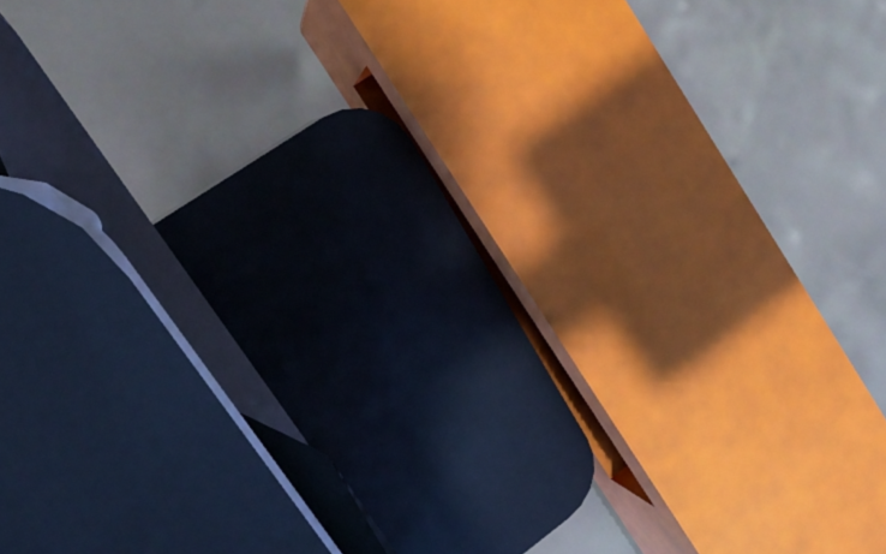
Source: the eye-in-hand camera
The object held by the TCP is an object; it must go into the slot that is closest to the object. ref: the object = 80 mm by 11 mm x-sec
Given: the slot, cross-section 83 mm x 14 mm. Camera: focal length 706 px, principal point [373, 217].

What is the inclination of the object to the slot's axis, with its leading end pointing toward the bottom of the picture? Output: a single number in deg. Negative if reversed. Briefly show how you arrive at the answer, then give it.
Leading end at [490, 290]
30 mm back along its center line: [344, 394]
If it were straight, that would be at [345, 396]
The difference has a component of 1.8 px toward the top of the picture
At about 6.24 px/mm, that's 1.8 / 6.24 = 0.3 mm
Its back end leans asin(0.3 / 30) = 1° that way, so its leading end points toward the bottom of the picture
Answer: 1
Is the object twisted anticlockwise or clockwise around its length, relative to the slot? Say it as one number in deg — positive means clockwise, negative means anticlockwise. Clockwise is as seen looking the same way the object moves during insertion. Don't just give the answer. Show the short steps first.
Across its leading end, its midline runs from [384, 112] to [583, 448]
Matched to the slot, that would run from [377, 116] to [599, 459]
So it's rolled about 9° clockwise
Answer: 9
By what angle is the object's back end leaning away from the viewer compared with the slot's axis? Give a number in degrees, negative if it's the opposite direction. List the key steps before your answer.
If it were straight, the object would be seen about 76° from end-on
It's seen about 77° from end-on
Its back end leans 77 - 76 = 1° away from the viewer, so its leading end points toward the viewer
Answer: 1
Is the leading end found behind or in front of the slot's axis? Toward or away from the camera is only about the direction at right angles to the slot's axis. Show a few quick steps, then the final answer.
Leading end at [490, 290], slot at [498, 289]
Gap along the axis ≈ 0.4 mm
Pushed straight in, it lands at [492, 289]
Its miss has a component of 5.5 px away from the viewer
Scale that way ≈ 1.49 px/mm
Offset = 5.5 / 1.49 = 3.7 mm
Answer: behind
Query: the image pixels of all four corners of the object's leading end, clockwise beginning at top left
[376, 114], [394, 110], [600, 461], [568, 436]
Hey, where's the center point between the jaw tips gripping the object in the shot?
[105, 545]
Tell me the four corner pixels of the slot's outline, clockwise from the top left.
[366, 65], [655, 507], [610, 479], [353, 86]
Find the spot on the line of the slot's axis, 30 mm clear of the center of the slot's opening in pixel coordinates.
[349, 397]
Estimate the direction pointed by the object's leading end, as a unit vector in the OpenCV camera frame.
[0.82, -0.55, 0.16]
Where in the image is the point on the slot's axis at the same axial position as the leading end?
[496, 290]
